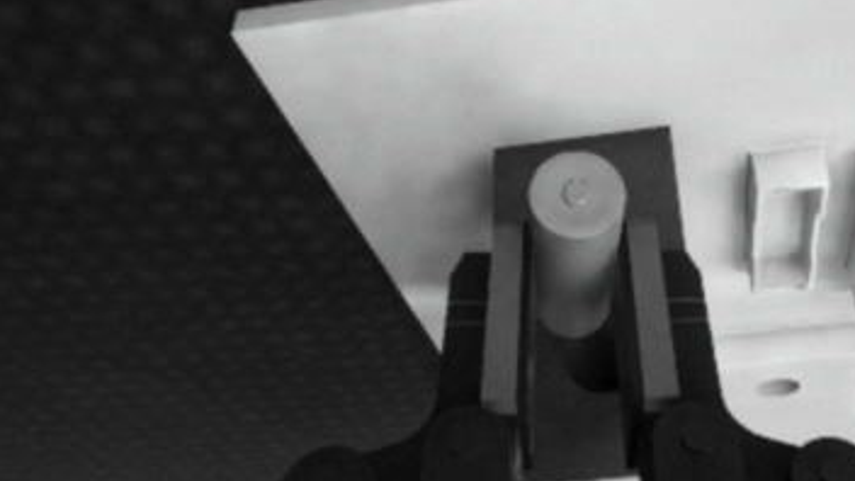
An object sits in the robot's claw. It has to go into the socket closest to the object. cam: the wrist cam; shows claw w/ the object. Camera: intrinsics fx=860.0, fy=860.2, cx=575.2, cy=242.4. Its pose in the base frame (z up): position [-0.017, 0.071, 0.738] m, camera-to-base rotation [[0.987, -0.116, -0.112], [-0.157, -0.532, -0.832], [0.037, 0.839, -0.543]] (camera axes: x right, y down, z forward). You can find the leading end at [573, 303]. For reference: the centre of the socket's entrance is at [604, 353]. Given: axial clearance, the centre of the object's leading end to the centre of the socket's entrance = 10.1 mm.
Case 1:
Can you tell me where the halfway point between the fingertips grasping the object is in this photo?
[575, 283]
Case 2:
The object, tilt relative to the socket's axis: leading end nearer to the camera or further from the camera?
Further
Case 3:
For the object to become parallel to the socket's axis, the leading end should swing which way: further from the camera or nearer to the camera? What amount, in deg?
Nearer, 11°
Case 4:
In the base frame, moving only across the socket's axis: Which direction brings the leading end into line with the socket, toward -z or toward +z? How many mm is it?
+z, 7.0 mm
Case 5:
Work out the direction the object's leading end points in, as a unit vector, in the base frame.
[-0.16, -0.97, -0.16]
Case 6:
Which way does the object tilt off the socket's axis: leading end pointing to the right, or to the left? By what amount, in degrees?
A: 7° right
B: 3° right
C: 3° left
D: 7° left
D
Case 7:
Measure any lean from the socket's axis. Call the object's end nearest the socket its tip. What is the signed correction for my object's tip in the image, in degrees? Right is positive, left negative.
7°
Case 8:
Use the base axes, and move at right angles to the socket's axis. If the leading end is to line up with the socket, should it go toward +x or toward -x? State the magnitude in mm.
+x, 4.8 mm
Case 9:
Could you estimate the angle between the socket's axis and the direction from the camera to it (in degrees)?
26°
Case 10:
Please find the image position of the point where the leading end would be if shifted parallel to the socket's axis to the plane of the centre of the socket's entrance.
[580, 326]
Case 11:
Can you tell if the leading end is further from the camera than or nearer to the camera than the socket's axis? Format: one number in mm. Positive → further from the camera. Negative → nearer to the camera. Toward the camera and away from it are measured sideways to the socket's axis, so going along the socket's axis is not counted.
7.9
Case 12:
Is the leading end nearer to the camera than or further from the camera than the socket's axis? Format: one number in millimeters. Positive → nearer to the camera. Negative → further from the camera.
-7.9
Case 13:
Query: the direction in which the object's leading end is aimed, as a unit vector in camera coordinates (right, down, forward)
[-0.02, 0.41, 0.91]
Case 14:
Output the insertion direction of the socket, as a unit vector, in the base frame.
[0.00, -1.00, 0.00]
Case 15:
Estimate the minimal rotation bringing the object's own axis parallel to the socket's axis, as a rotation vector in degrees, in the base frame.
[-9, 0, 9]
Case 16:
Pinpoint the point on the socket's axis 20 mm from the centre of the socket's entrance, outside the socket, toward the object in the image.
[591, 308]
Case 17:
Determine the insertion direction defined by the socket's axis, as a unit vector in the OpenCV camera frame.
[0.16, 0.53, 0.83]
